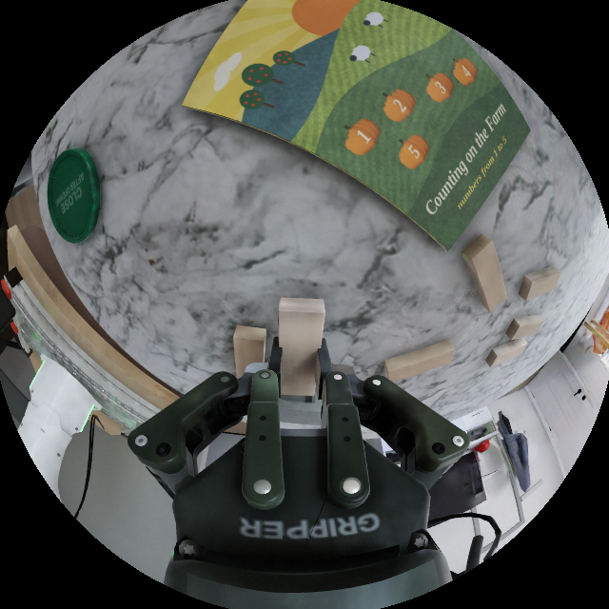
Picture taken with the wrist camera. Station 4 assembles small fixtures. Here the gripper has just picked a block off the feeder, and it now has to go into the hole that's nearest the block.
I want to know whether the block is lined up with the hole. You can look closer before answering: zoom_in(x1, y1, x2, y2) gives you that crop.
zoom_in(210, 260, 400, 450)
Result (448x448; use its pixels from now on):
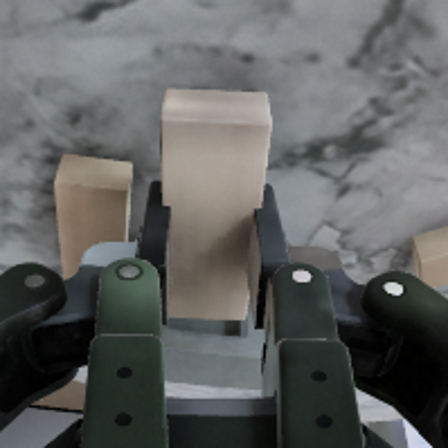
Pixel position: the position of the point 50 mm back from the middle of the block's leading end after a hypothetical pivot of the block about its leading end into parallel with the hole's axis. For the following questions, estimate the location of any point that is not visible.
(237, 201)
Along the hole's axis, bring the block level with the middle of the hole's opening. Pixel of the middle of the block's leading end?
(199, 325)
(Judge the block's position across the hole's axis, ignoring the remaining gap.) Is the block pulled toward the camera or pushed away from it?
pulled
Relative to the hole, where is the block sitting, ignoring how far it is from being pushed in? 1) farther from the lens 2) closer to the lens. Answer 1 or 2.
2
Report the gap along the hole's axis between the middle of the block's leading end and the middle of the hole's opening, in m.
0.0160 m
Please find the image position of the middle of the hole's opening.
(208, 311)
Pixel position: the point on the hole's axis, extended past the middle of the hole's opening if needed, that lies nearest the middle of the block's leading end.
(215, 288)
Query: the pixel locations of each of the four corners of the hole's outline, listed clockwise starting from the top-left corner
(169, 285), (247, 294), (248, 337), (165, 328)
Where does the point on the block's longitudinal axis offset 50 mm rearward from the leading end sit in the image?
(212, 187)
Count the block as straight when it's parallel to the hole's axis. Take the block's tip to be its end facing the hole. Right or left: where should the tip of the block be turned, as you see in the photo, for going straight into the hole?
left
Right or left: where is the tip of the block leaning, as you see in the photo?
right
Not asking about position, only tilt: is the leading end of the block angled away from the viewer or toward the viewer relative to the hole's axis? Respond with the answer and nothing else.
Toward
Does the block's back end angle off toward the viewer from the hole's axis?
No
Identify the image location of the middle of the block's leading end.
(206, 302)
